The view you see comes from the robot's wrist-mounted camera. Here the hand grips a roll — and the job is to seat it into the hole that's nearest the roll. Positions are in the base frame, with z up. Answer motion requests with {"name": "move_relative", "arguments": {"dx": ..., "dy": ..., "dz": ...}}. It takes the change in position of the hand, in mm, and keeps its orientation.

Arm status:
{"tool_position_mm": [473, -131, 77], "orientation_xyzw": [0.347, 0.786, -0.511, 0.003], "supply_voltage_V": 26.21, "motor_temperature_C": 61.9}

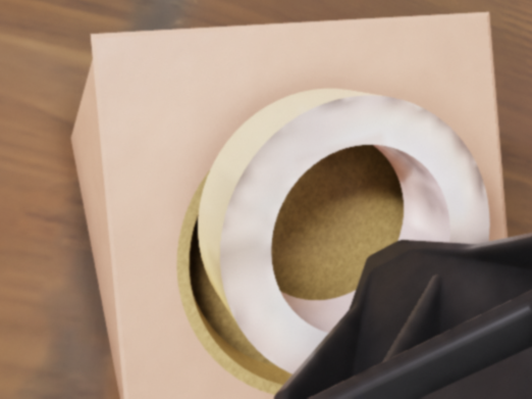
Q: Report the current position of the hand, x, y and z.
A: [473, -131, 77]
